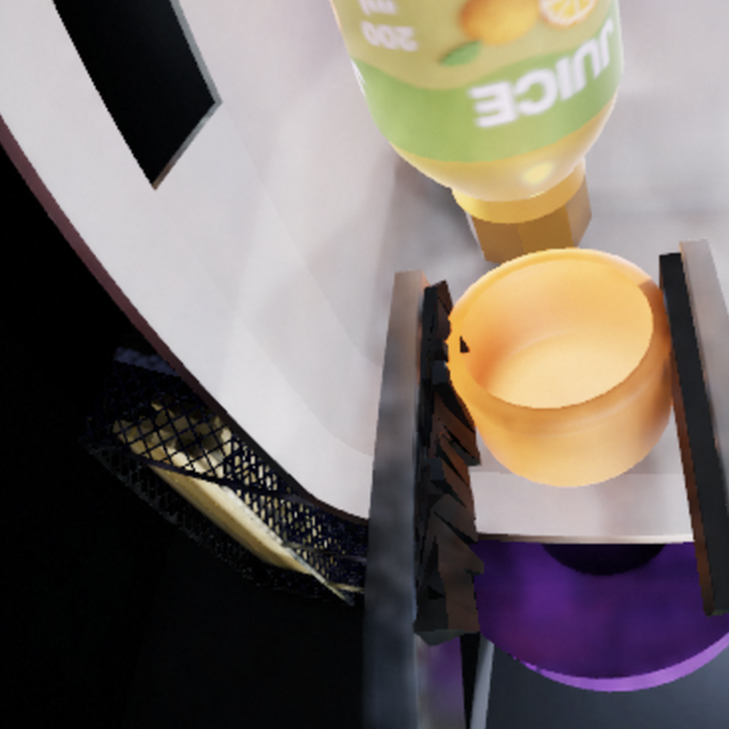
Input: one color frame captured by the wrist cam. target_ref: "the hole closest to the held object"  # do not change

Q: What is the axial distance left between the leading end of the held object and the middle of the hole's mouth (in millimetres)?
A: 53.4 mm
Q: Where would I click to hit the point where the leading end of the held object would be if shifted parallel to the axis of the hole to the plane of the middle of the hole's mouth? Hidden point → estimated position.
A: (604, 516)
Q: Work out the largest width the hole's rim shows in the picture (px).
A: 148 px
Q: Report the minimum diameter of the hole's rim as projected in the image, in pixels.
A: 132 px
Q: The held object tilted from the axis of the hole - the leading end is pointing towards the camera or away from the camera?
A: Towards
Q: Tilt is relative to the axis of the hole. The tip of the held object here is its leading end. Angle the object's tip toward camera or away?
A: away
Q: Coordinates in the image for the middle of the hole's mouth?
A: (604, 506)
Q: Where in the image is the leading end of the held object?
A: (574, 406)
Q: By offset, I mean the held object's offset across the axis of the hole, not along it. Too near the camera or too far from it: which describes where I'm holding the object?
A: Too near the camera.
